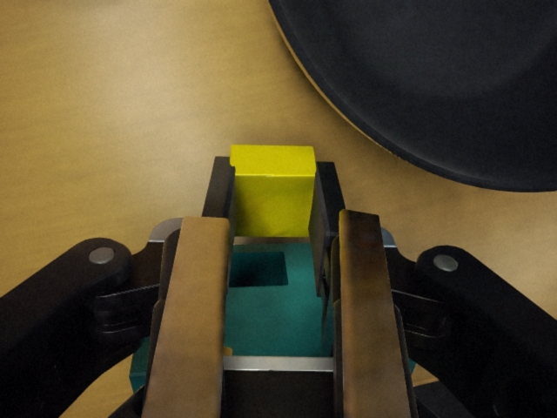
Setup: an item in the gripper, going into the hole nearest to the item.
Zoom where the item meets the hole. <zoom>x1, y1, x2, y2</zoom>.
<zoom>130, 90, 390, 350</zoom>
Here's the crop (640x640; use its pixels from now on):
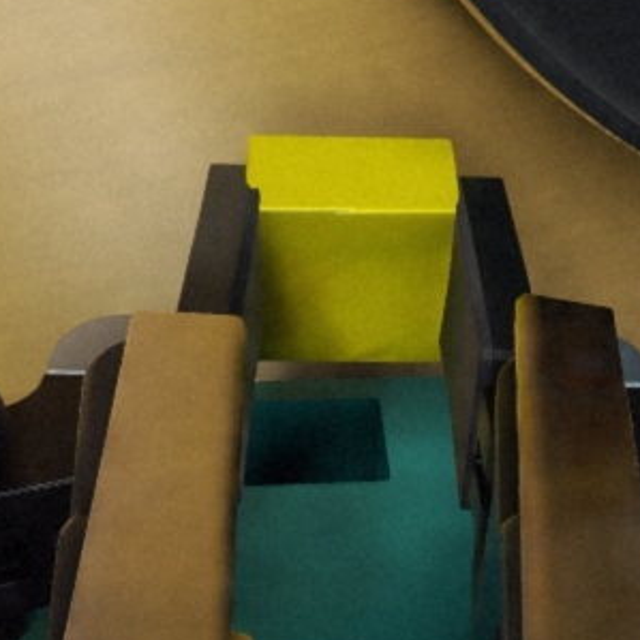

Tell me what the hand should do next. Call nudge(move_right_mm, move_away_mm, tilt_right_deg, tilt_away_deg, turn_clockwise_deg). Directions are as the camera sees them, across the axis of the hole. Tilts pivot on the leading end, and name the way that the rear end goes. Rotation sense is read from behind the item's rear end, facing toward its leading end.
nudge(-7.0, 3.5, 0, 4, -3)

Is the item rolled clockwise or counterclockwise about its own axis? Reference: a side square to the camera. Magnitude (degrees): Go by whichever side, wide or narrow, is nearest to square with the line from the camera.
3° counterclockwise

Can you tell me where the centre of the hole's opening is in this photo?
(293, 440)

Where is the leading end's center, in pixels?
(344, 323)

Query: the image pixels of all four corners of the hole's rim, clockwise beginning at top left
(200, 402), (379, 397), (391, 480), (198, 488)

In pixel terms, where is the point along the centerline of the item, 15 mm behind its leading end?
(348, 240)

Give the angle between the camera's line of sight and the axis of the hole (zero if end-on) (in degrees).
44

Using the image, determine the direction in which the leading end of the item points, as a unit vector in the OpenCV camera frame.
[-0.05, 0.72, 0.69]

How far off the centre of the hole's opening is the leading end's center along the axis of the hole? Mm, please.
27 mm

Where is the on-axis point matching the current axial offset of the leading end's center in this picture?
(293, 306)

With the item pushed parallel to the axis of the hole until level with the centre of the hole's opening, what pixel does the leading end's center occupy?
(338, 458)
